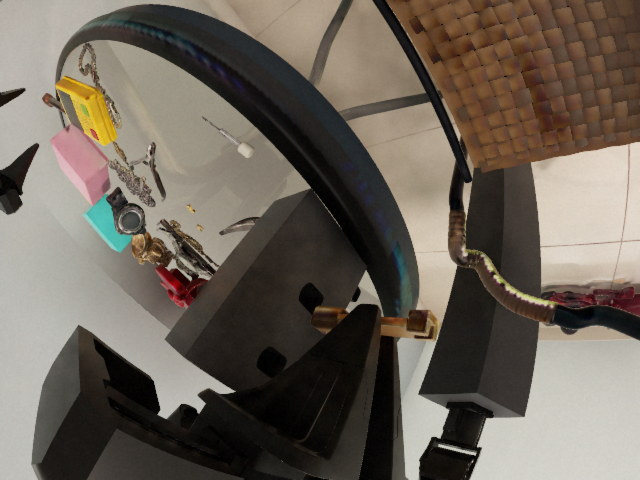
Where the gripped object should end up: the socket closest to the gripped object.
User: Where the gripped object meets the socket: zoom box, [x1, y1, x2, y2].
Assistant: [260, 190, 450, 380]
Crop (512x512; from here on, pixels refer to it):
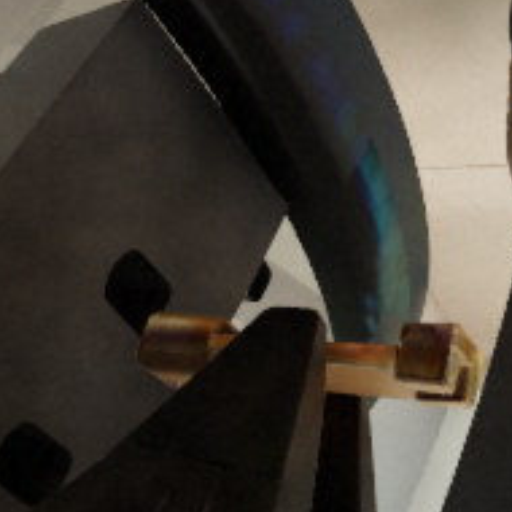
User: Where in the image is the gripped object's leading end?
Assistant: [157, 349]
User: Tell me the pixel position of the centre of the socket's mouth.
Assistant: [138, 291]
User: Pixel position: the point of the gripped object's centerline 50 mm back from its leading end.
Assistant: [389, 372]
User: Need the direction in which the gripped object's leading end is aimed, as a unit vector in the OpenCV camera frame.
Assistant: [-0.75, 0.09, 0.66]
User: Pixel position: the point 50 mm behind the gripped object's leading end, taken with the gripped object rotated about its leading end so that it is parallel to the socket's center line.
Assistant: [377, 376]
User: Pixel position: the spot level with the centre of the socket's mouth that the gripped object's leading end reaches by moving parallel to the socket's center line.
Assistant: [109, 341]
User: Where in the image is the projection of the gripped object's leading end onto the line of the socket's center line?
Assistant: [186, 295]
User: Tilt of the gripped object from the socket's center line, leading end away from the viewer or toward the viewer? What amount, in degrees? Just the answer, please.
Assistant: Toward, 5°
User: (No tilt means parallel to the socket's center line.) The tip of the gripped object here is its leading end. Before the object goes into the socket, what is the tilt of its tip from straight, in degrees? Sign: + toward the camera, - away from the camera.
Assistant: +5°
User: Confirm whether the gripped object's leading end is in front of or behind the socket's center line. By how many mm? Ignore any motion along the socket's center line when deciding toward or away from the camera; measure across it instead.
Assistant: In front, 6 mm
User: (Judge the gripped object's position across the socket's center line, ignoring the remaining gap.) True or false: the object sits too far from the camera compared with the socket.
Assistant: False
